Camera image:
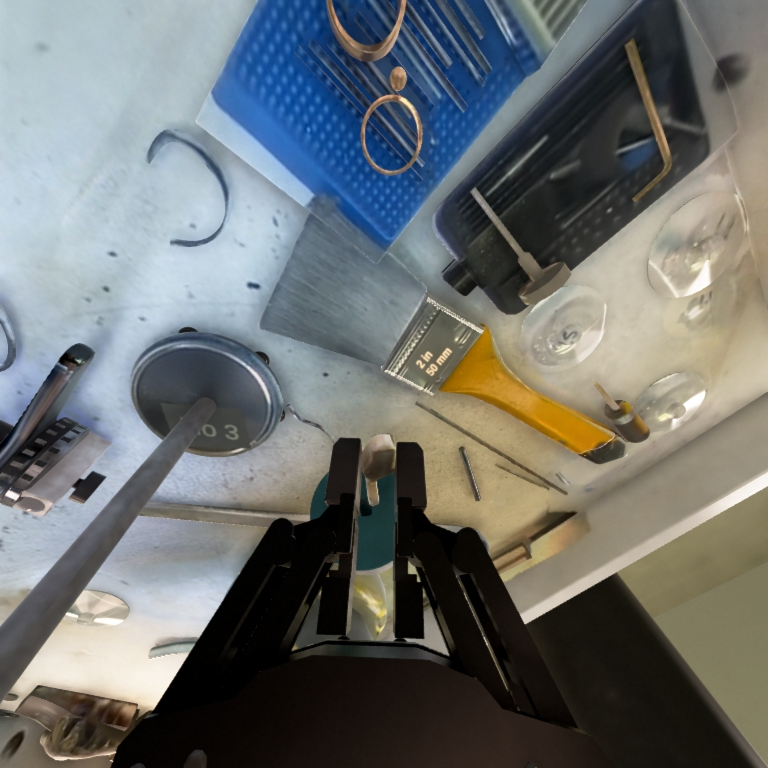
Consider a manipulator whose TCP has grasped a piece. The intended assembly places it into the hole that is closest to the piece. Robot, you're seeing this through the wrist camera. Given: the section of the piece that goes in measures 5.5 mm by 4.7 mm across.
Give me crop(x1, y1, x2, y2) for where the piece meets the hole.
crop(300, 450, 400, 550)
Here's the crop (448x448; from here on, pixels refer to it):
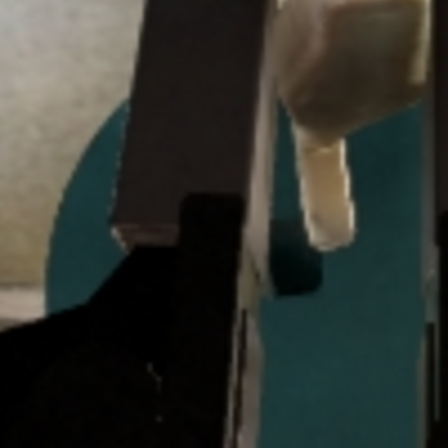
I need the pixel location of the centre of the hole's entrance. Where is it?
[287, 256]
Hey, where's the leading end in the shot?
[329, 222]
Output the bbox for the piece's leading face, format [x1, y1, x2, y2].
[304, 193, 354, 252]
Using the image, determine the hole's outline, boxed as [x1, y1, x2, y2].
[251, 214, 324, 300]
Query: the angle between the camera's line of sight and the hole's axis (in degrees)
13°
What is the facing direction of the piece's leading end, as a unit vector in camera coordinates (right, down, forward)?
[0.00, 0.56, 0.83]
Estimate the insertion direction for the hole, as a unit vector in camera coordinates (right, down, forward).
[0.00, 0.57, 0.82]
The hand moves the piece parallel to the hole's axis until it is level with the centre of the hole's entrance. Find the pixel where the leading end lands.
[330, 231]
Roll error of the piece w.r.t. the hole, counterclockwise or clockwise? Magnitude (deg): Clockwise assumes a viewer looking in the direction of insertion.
Counterclockwise, 6°
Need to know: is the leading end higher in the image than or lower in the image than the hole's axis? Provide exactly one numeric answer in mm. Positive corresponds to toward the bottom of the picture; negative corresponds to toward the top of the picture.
-2.6
